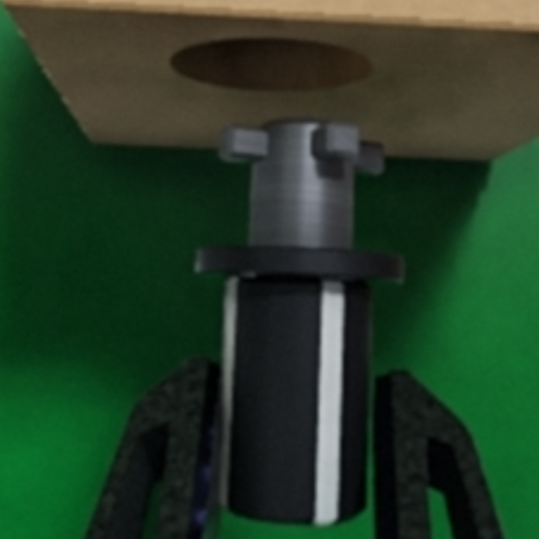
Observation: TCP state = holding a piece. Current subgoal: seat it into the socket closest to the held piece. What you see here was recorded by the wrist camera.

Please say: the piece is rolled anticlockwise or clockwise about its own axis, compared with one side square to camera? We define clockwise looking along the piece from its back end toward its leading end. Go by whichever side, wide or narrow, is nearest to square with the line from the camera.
Anticlockwise
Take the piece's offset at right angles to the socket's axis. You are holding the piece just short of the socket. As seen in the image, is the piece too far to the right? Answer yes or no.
Yes
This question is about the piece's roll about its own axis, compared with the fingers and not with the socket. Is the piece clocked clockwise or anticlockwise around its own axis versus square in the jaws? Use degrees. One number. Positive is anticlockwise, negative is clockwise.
16
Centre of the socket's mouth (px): (271, 67)
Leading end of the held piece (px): (304, 126)
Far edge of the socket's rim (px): (272, 91)
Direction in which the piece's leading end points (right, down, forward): [0.04, -0.99, 0.15]
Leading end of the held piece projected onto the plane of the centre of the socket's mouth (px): (305, 68)
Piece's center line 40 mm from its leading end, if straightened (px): (295, 473)
